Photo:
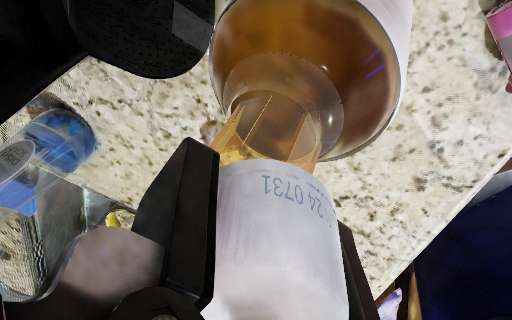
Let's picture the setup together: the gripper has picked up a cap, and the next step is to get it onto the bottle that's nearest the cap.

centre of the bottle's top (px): (247, 190)
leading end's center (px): (262, 216)
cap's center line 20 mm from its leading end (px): (255, 300)
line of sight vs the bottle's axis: 46 degrees
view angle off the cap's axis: 45 degrees
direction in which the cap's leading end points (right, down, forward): [0.07, -0.60, 0.80]
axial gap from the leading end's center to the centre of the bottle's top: 6 mm
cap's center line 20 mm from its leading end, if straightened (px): (227, 295)
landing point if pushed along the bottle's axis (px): (270, 196)

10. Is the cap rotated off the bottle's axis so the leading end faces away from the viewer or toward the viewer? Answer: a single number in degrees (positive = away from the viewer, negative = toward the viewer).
5

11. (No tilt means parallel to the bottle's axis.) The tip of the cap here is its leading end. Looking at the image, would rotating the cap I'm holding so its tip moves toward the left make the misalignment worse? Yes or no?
Yes
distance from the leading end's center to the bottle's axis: 6 mm
